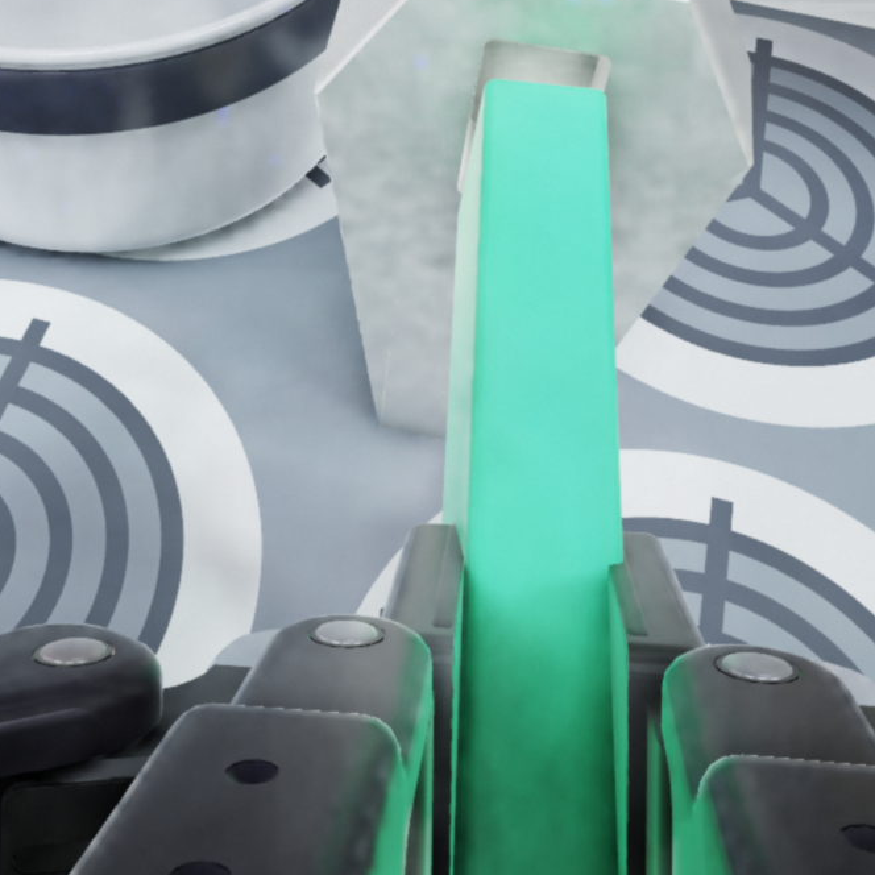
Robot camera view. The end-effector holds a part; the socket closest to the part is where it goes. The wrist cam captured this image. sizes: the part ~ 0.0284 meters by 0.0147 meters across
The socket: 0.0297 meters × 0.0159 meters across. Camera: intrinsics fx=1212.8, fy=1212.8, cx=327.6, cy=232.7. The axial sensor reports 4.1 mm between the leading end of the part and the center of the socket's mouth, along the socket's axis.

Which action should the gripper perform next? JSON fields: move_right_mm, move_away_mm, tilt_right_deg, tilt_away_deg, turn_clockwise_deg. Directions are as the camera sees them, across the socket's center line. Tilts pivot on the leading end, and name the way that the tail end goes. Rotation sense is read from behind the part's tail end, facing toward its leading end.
{"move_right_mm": -0.2, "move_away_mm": 0.0, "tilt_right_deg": -5, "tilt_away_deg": -4, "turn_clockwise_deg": -1}
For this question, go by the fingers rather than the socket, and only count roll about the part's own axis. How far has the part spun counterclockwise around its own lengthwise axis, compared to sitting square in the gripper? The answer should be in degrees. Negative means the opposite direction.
-9
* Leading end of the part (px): (527, 153)
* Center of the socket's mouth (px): (528, 130)
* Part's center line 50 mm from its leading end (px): (522, 520)
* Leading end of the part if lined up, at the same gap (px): (525, 153)
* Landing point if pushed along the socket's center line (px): (530, 130)
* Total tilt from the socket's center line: 7 deg
